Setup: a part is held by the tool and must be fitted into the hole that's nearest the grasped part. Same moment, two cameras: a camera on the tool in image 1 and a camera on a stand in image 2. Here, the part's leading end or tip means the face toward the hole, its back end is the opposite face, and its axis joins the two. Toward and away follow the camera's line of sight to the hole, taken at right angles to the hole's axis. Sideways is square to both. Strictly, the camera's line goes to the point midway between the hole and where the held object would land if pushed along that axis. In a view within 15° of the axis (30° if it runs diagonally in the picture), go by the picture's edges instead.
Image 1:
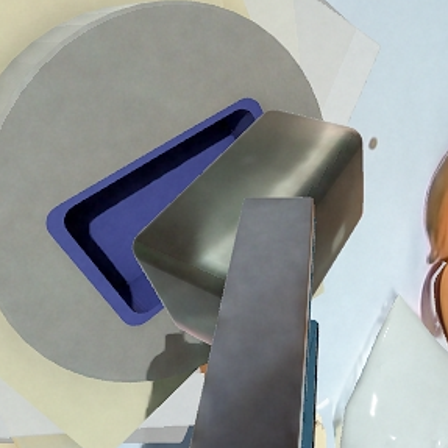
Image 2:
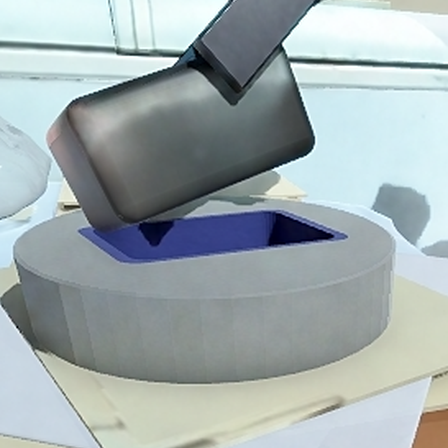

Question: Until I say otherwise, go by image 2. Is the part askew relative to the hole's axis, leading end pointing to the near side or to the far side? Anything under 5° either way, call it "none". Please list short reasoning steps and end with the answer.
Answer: If it were straight, the part would be seen about 79° from end-on
It's seen about 89° from end-on
Its back end leans 89 - 79 = 10° to the far side, so its leading end points to the near side
So: near side
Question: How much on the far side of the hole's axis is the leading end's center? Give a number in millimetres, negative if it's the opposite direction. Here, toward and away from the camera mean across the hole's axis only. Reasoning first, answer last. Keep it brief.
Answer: Image 2: leading end at (207, 194), hole at (215, 233)
Image 1: leading end at (218, 208), hole at (192, 206)
Let g be the gap along the axis, d the offset away from image 2's camera, and s the offset to the right in image 2
s ≈ -2.0 mm
In image 2 it looks 14.3 mm out along the axis: 0.97 g + 0.25 d = 14.3
In image 1 it looks -3.7 mm across the axis (down is positive): 0.79 d + 0.61 s = -3.7
Solving: g = 15.6 mm, d = -3.1 mm
So: -3.1
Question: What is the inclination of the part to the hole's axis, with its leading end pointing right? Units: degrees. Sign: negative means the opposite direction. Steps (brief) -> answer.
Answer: Leading end at (207, 194)
30 mm back along its center line: (171, 112)
If it were straight, that would be at (200, 107)
The difference has a component of 29.6 px left
At about 2.85 px/mm, that's 29.6 / 2.85 = 10.4 mm
Its back end leans asin(10.4 / 30) = 20° that way, so its leading end points right
So: 20
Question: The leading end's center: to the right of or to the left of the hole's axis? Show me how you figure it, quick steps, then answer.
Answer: Leading end at (207, 194), hole at (215, 233)
Gap along the axis ≈ 15.5 mm
Pushed straight in, it lands at (210, 235)
Its miss has a component of 5.1 px left
Scale that way ≈ 2.54 px/mm
Offset = 5.1 / 2.54 = 2.0 mm
So: left
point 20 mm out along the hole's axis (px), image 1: (221, 220)
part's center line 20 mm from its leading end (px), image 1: (266, 226)
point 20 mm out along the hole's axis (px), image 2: (211, 181)
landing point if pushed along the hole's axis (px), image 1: (196, 197)
